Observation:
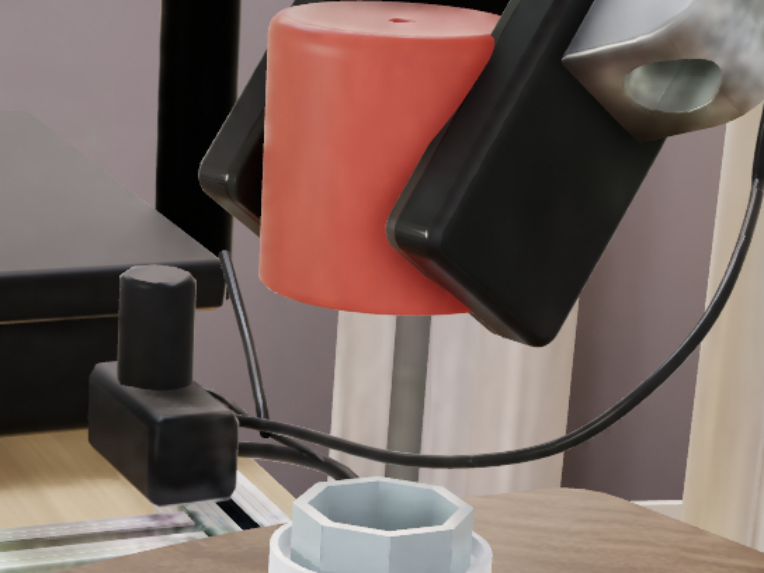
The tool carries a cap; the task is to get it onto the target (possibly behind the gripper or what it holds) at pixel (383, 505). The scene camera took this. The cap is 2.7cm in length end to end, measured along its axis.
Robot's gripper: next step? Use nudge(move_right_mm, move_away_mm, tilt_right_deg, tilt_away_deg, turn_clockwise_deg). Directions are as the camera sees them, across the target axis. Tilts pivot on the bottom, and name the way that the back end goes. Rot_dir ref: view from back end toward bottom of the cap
nudge(0.6, 2.0, 1, 0, 0)
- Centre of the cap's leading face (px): [390, 282]
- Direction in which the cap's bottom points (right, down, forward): [-0.06, 0.95, 0.32]
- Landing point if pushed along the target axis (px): [377, 511]
